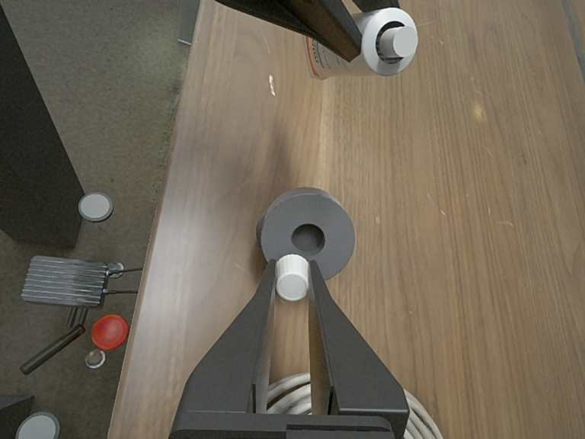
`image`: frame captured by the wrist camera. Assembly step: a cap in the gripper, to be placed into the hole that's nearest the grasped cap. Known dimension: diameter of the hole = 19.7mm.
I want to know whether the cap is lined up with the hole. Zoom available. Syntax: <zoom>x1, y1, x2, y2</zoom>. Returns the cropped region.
<zoom>240, 200, 350, 310</zoom>
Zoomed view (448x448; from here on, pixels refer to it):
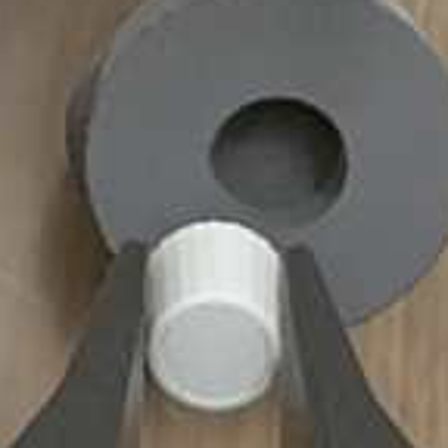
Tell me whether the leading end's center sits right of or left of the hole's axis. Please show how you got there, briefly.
Leading end at [214, 286], hole at [277, 165]
Gap along the axis ≈ 35.0 mm
Pushed straight in, it lands at [210, 196]
Its miss has a component of 70.7 px left
Scale that way ≈ 7.12 px/mm
Offset = 70.7 / 7.12 = 9.9 mm
Answer: left
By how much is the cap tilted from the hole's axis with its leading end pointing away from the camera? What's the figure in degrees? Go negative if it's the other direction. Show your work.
If it were straight, the cap would be seen about 21° from end-on
It's seen about 26° from end-on
Its back end leans 26 - 21 = 5° away from the camera, so its leading end points toward the camera
Answer: -5
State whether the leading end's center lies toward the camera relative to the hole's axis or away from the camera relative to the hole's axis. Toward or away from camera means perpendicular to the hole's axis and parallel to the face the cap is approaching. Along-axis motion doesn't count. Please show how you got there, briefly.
Leading end at [214, 286], hole at [277, 165]
Gap along the axis ≈ 35.0 mm
Pushed straight in, it lands at [210, 196]
Its miss has a component of 23.2 px away from the camera
Scale that way ≈ 6.77 px/mm
Offset = 23.2 / 6.77 = 3.4 mm
Answer: away
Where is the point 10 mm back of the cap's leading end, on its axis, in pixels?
[214, 325]
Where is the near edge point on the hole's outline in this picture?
[270, 97]
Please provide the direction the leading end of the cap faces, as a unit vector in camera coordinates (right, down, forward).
[0.00, -0.31, 0.95]
